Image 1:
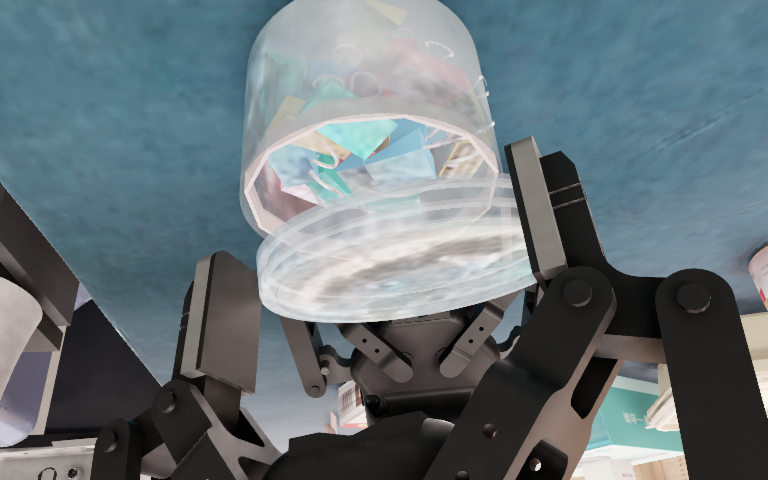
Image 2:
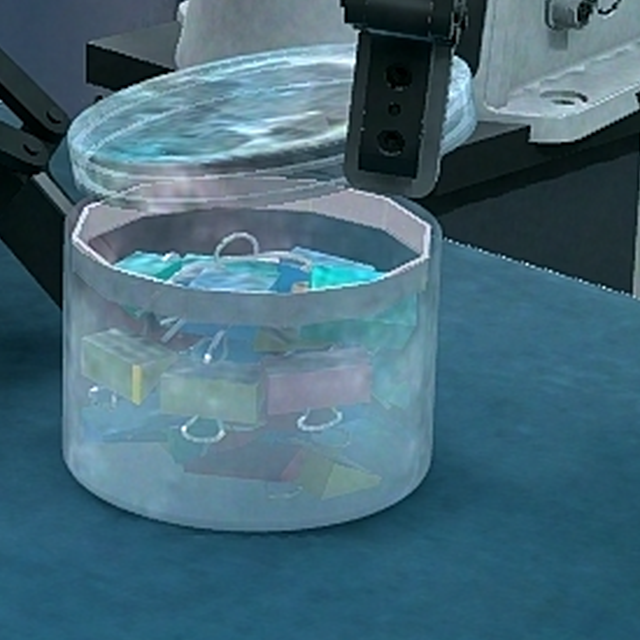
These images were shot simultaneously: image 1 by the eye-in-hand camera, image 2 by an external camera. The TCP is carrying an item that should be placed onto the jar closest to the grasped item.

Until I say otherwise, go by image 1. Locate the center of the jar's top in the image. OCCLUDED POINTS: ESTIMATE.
[373, 200]
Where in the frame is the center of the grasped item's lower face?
[414, 246]
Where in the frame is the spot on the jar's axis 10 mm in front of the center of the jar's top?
[374, 223]
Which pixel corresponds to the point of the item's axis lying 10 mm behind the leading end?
[419, 274]
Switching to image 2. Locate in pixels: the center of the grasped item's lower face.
[276, 147]
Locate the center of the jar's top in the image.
[253, 231]
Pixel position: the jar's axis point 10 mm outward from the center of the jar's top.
[254, 194]
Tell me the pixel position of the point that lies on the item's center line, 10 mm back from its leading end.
[269, 108]
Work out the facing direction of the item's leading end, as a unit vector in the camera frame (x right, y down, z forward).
[0.15, 0.95, 0.28]
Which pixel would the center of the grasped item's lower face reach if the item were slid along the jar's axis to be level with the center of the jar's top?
[272, 256]
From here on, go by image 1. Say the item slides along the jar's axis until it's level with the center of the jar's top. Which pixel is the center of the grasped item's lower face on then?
[405, 174]
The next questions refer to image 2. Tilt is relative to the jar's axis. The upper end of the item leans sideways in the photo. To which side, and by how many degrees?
Left, 11°
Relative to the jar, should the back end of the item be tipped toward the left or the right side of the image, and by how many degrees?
Toward the right side, 11 degrees
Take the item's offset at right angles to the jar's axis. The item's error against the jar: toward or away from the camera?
Toward
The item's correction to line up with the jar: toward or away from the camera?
Away
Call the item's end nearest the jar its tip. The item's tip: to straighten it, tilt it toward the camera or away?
Away, by 2°.
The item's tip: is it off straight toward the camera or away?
Toward, by 2°.
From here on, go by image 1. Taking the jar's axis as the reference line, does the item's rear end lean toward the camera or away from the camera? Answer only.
Away
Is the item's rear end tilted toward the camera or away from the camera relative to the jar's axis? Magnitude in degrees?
Away, 10°
